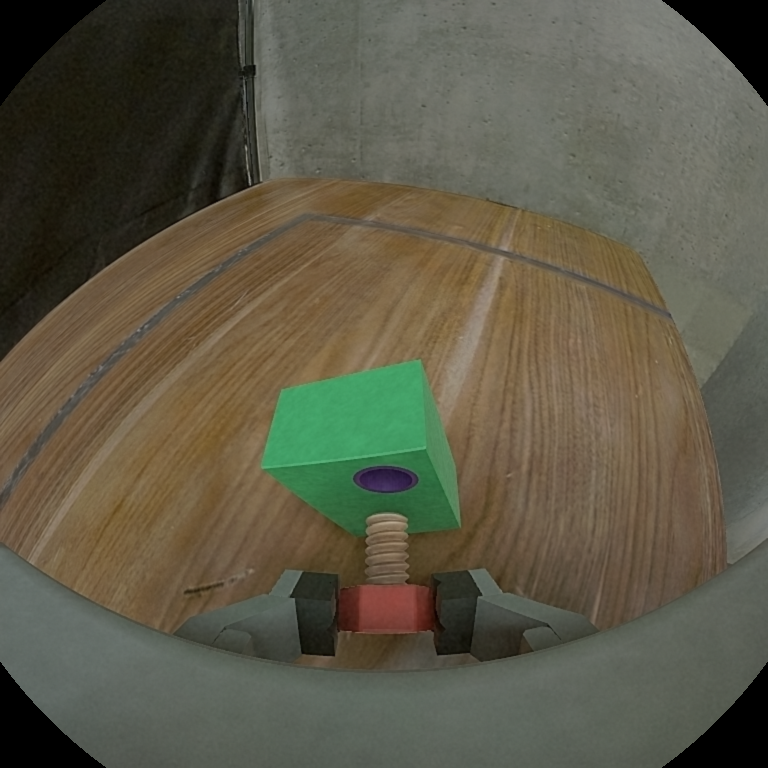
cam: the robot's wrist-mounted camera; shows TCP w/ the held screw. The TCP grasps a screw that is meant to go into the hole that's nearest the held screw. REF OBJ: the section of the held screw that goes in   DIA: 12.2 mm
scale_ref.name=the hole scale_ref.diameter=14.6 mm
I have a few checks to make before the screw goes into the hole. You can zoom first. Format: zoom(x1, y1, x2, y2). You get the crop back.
zoom(280, 420, 530, 670)
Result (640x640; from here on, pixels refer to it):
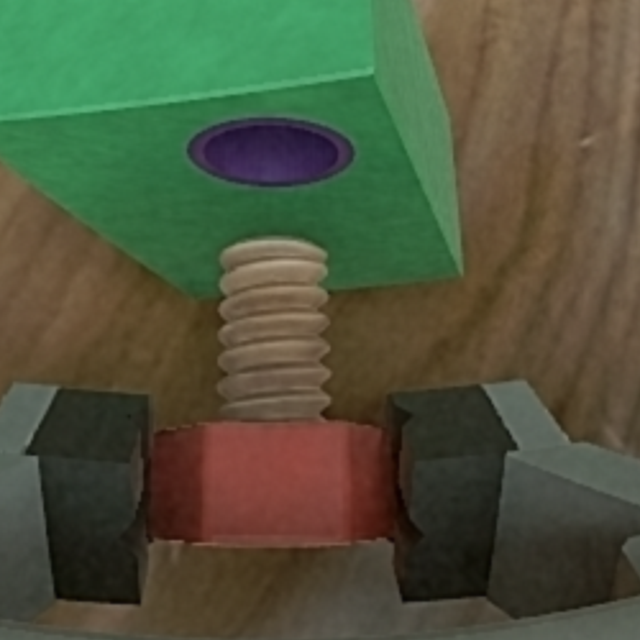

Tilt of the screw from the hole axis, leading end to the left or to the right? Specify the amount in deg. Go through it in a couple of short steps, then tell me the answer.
Leading end at (273, 249)
30 mm back along its center line: (275, 510)
If it were straight, that would be at (267, 510)
The difference has a component of 7.8 px to the right
At about 9.84 px/mm, that's 7.8 / 9.84 = 0.8 mm
Its rear end leans asin(0.8 / 30) = 2° that way, so its leading end points to the left
Answer: Left, 2°

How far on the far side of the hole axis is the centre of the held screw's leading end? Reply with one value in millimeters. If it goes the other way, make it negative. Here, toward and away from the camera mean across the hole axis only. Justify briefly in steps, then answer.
Leading end at (273, 249), hole at (270, 155)
Gap along the axis ≈ 7.4 mm
Pushed straight in, it lands at (274, 190)
Its miss has a component of 34.9 px further from the camera
Scale that way ≈ 3.49 px/mm
Offset = 34.9 / 3.49 = 10.0 mm
Answer: 10.0
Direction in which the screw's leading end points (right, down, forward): [0.00, -0.75, 0.67]
